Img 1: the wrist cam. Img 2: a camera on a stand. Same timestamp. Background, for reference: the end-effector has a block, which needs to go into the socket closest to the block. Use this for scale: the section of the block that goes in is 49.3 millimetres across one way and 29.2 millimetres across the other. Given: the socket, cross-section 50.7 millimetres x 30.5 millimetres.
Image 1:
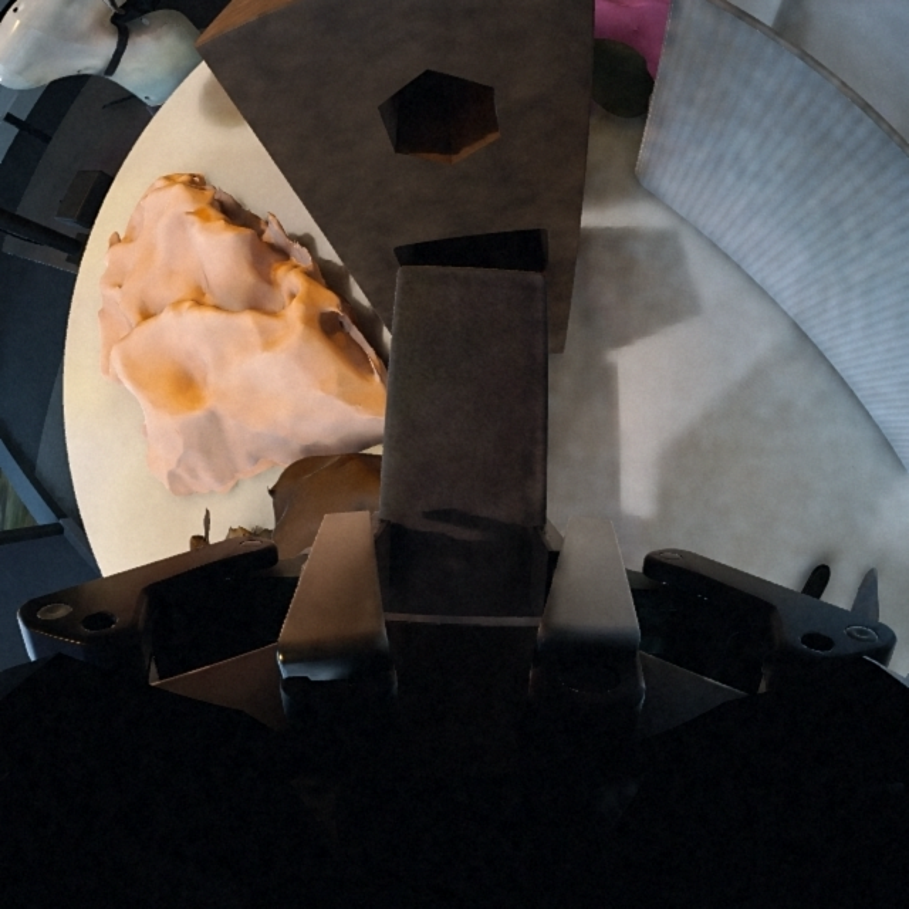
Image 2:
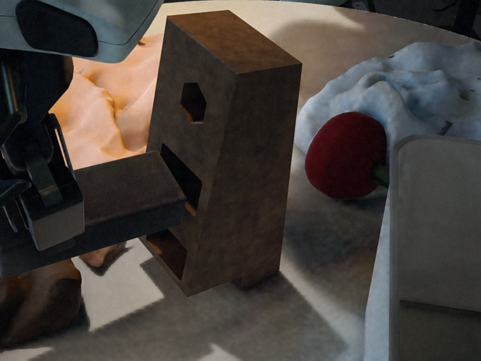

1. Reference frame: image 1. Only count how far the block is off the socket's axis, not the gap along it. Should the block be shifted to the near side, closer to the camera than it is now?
Yes

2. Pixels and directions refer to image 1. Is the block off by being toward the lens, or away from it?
Away from the lens, 7.5 mm.

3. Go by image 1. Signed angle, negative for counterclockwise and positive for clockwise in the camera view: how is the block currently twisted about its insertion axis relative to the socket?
9.1°

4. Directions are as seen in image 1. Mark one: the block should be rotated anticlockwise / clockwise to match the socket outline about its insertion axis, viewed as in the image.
anticlockwise

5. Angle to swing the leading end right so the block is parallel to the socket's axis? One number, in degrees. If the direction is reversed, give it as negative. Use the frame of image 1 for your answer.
-5.2

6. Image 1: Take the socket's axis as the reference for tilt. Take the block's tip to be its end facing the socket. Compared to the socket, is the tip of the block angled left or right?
Right.

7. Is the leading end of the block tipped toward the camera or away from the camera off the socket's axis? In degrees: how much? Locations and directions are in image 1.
6.4° toward

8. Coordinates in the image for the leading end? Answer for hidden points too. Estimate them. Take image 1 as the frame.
[471, 284]

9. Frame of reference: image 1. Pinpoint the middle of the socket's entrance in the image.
[475, 262]

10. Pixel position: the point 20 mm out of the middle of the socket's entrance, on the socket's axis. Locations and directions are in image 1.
[478, 311]

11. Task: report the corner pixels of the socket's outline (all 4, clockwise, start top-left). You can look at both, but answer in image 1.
[391, 247], [549, 228], [547, 280], [414, 294]

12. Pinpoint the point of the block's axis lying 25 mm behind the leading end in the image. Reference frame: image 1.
[469, 349]

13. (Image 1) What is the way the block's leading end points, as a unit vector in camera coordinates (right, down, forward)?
[0.05, -0.99, 0.09]

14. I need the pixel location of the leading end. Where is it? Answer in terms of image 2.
[170, 186]

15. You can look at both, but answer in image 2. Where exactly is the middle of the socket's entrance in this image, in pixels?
[178, 179]

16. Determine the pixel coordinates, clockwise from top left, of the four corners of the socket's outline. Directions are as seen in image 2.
[162, 141], [202, 182], [195, 217], [156, 176]

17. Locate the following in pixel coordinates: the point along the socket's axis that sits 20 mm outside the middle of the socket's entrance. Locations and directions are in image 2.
[154, 185]

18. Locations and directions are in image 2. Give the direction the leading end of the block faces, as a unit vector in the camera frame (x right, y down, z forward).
[0.85, -0.24, 0.46]

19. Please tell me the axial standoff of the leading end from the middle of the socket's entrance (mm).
4.0

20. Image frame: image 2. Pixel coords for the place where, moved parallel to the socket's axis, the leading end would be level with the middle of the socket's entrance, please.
[175, 185]

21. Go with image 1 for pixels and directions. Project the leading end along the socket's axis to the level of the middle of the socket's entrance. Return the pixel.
[470, 275]

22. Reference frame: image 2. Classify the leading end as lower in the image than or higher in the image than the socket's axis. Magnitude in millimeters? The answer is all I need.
3.6 mm lower

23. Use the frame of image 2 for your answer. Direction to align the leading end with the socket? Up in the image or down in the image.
up
